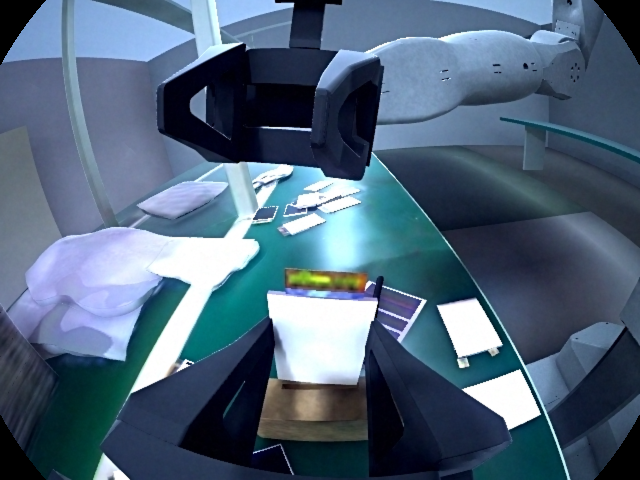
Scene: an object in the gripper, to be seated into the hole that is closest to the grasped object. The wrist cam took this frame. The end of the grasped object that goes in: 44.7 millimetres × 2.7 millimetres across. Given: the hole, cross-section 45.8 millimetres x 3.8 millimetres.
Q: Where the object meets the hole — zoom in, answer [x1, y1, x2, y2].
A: [210, 210, 420, 420]
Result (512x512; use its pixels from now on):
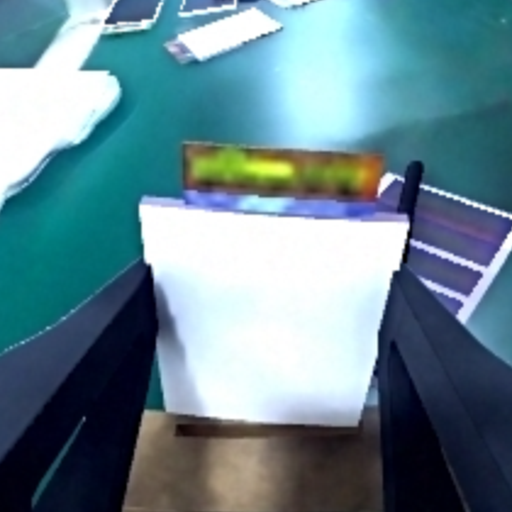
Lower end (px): x=261, y=417
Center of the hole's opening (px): x=266, y=431
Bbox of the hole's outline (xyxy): [173, 419, 363, 436]
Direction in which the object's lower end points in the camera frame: [-0.05, 0.90, 0.44]
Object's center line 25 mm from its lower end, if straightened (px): x=240, y=361
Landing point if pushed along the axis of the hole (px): x=266, y=429
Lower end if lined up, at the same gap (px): x=262, y=418
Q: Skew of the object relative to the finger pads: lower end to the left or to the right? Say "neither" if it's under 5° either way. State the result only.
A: neither
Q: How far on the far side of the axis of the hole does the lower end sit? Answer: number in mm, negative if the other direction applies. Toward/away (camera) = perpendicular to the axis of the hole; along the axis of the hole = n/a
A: +0.4
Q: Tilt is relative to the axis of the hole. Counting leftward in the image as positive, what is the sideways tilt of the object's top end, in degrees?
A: -12°
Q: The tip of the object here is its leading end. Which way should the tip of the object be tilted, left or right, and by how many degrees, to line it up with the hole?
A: Right, 12 degrees
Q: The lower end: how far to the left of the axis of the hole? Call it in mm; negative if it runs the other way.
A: 0.0
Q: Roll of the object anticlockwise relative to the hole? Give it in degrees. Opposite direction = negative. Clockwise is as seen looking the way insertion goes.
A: 0
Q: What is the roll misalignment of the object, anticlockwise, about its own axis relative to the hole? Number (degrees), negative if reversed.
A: 0
